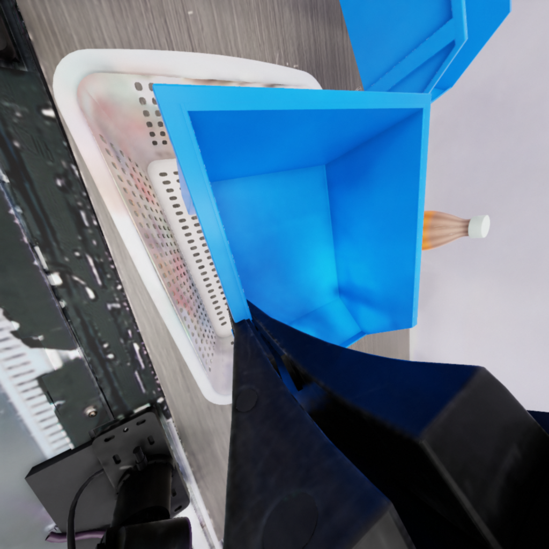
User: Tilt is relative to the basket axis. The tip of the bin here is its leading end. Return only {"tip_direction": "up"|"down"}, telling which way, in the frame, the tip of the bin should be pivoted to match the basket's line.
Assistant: {"tip_direction": "down"}
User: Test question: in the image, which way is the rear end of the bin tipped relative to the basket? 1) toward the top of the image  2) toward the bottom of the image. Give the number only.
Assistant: 2
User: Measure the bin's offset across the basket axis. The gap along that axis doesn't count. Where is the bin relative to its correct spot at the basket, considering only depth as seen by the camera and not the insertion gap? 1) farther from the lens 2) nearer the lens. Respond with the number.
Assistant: 1
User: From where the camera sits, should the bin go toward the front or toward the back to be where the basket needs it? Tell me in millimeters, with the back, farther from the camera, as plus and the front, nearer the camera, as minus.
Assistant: -10.6 mm
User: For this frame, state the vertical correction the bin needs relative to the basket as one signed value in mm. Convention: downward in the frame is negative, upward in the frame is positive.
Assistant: +17.0 mm
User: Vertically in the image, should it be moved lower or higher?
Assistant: Higher
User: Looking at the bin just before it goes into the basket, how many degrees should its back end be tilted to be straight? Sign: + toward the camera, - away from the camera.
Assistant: -2°
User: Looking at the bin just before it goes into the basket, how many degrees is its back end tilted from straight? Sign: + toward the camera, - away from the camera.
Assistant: +2°
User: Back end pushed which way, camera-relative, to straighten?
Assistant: Away from the camera.
